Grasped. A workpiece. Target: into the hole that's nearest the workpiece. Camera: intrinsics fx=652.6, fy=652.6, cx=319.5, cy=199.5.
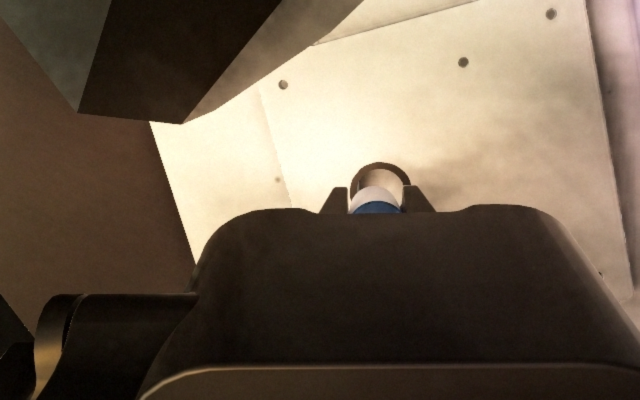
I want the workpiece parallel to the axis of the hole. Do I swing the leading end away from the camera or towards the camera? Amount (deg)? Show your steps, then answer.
If it were straight, the workpiece would be seen about 18° from end-on
It's seen about 7° from end-on
Its rear end leans 18 - 7 = 11° towards the camera, so its leading end points away from the camera
=> Towards, 11 deg

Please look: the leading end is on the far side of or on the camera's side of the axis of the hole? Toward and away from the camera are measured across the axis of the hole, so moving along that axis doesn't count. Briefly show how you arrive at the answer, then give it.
Leading end at (374, 210), hole at (380, 192)
Gap along the axis ≈ 15.8 mm
Pushed straight in, it lands at (378, 197)
Its miss has a component of 5.0 px away from the camera
Scale that way ≈ 2.71 px/mm
Offset = 5.0 / 2.71 = 1.8 mm
=> Far side
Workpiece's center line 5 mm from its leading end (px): (374, 211)
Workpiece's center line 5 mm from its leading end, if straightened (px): (372, 214)
